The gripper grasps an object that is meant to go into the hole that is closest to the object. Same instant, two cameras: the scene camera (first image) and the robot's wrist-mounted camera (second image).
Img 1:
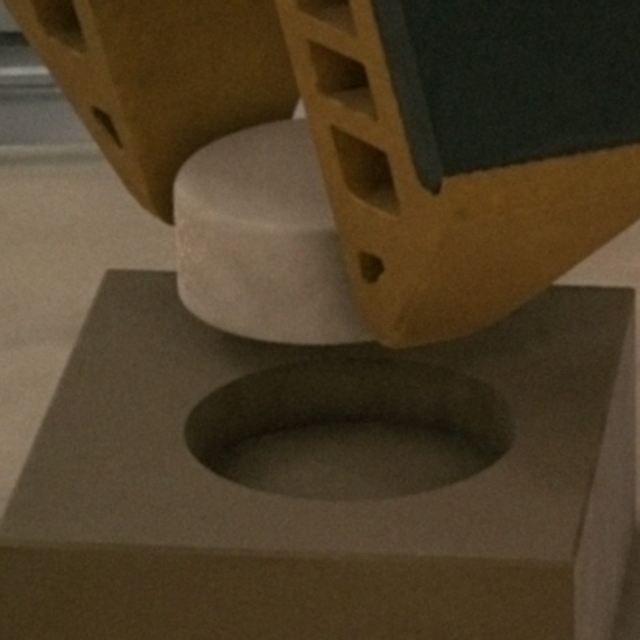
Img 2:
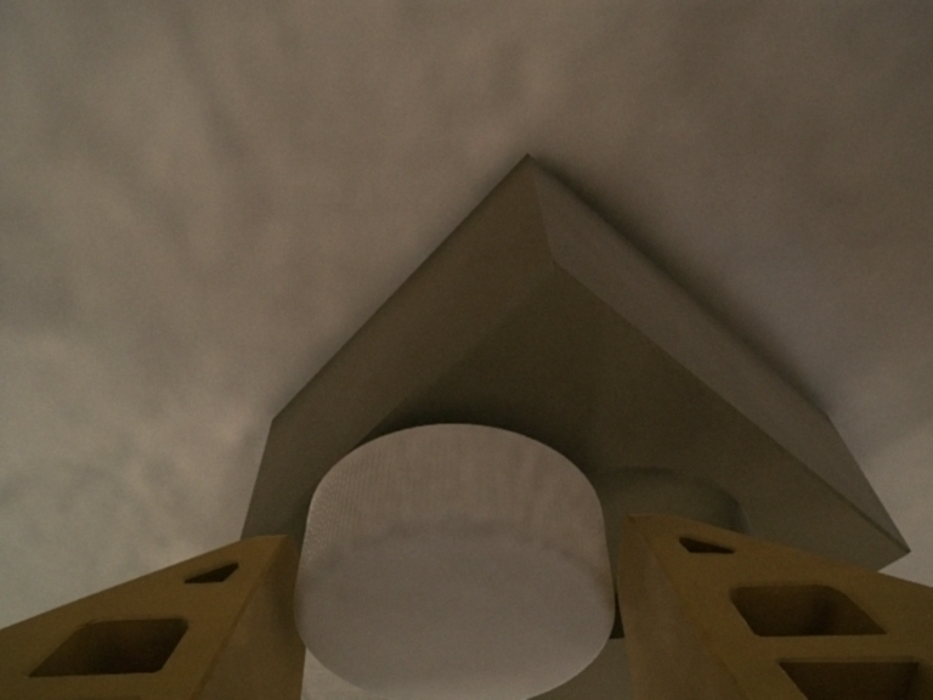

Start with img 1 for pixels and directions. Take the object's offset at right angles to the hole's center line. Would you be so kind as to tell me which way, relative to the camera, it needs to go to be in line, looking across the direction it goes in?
Toward the camera
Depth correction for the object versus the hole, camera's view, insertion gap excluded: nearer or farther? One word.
nearer
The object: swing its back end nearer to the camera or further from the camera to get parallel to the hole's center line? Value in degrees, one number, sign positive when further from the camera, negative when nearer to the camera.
-1
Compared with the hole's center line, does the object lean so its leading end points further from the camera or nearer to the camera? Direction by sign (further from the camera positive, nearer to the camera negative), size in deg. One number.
-1
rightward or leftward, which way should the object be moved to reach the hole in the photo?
rightward
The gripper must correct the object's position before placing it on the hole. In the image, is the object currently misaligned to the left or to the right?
To the left
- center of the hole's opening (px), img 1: (351, 427)
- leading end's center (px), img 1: (337, 280)
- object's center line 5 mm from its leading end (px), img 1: (334, 239)
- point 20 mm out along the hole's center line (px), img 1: (347, 260)
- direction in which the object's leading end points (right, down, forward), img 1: [0.04, 0.90, 0.44]
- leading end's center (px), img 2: (455, 531)
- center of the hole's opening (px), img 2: (620, 561)
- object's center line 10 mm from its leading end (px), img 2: (454, 600)
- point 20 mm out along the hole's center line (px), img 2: (651, 696)
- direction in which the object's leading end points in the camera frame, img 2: [0.00, -0.60, 0.80]
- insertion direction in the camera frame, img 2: [-0.03, -0.58, 0.81]
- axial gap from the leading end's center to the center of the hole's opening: 5.8 mm
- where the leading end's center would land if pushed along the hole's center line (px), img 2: (455, 496)
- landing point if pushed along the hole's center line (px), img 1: (338, 327)
